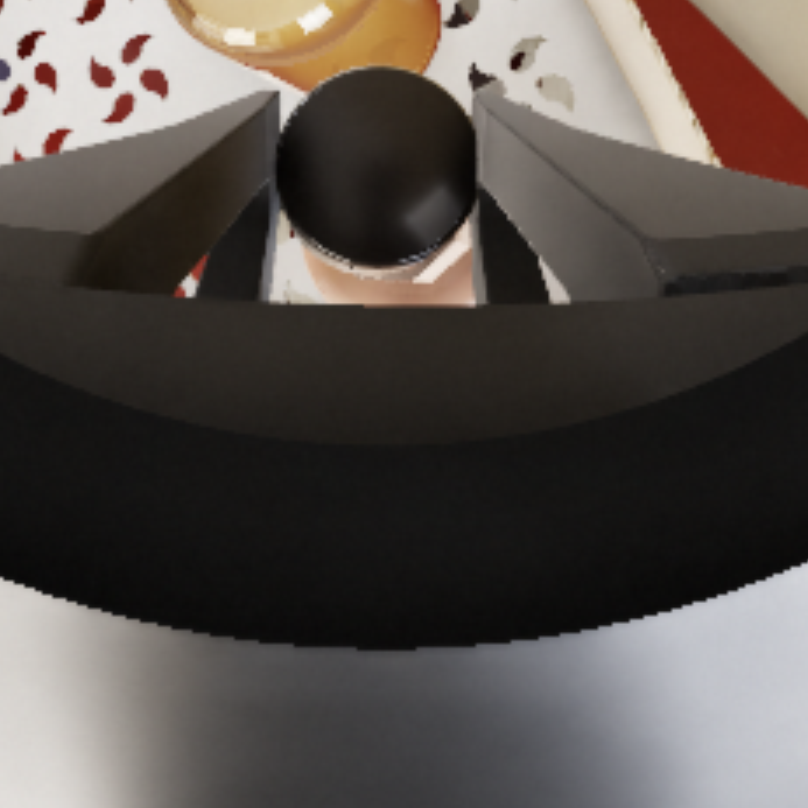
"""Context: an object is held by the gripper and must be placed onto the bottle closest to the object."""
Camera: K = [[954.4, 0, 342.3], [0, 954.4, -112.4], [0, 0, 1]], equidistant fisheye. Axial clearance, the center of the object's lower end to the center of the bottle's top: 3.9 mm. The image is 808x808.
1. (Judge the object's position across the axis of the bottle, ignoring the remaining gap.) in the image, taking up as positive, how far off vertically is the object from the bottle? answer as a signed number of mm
+4 mm
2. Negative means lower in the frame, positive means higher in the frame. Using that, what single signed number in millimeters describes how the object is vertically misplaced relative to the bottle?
+4 mm
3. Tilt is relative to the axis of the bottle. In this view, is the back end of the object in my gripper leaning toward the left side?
No
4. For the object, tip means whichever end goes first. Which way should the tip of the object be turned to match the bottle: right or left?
Right
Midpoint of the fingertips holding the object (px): (375, 133)
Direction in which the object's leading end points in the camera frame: [0.03, 0.41, 0.91]
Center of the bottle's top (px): (388, 211)
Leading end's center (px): (371, 184)
